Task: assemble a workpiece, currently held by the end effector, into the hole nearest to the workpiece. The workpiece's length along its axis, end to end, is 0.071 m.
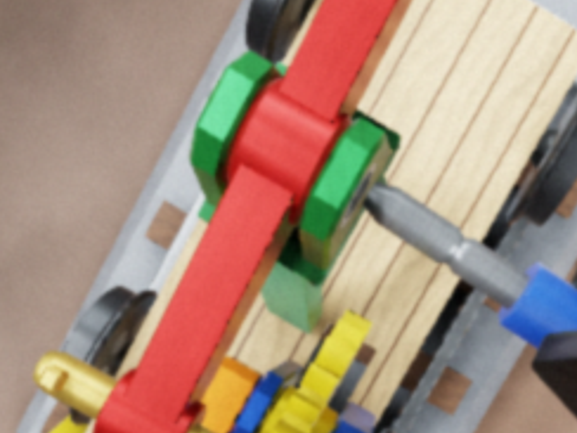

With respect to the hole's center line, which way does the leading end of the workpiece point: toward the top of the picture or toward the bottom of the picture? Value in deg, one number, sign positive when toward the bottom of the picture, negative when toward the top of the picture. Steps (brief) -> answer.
Leading end at (368, 192)
30 mm back along its center line: (511, 288)
If it were straight, that would be at (518, 281)
The difference has a component of 8.9 px toward the bottom of the picture
At about 5.9 px/mm, that's 8.9 / 5.9 = 1.5 mm
Its back end leans asin(1.5 / 30) = 3° that way, so its leading end points toward the top of the picture
So: -3

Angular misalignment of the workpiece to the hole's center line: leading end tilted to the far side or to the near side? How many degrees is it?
Near side, 5°

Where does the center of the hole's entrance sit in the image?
(357, 195)

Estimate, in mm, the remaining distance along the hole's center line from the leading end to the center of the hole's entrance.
1.2 mm

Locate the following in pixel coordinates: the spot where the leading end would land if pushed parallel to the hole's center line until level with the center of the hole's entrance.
(362, 188)
